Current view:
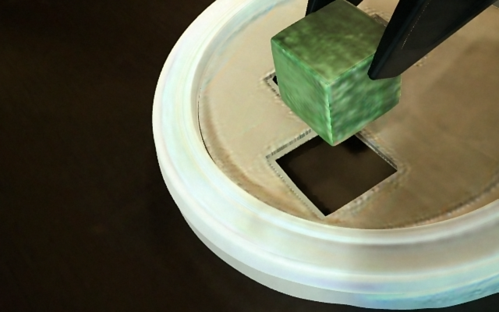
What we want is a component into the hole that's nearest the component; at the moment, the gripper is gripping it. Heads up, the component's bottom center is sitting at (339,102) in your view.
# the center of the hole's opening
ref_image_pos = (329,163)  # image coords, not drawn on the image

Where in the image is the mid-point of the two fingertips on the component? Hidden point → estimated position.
(346,50)

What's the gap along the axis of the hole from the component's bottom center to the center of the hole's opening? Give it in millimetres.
22 mm

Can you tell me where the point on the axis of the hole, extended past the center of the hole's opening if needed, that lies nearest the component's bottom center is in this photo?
(324,122)

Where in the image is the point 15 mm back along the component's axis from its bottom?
(336,70)

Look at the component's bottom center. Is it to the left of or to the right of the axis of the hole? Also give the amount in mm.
6 mm right

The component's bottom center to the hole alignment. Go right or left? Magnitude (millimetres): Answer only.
6 mm left

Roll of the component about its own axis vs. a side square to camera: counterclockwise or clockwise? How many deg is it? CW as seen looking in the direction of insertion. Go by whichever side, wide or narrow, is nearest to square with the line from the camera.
36° counterclockwise

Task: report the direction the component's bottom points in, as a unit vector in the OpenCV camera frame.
[0.17, 0.61, 0.77]

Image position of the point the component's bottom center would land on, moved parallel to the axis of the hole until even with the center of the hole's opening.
(343,143)

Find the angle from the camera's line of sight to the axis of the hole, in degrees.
39

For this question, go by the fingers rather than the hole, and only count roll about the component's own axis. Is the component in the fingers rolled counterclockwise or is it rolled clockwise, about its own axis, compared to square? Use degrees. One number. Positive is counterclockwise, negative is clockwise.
0

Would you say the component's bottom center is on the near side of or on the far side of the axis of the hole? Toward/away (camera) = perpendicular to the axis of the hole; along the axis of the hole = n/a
far side

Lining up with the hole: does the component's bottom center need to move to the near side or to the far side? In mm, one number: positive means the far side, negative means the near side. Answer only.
-9
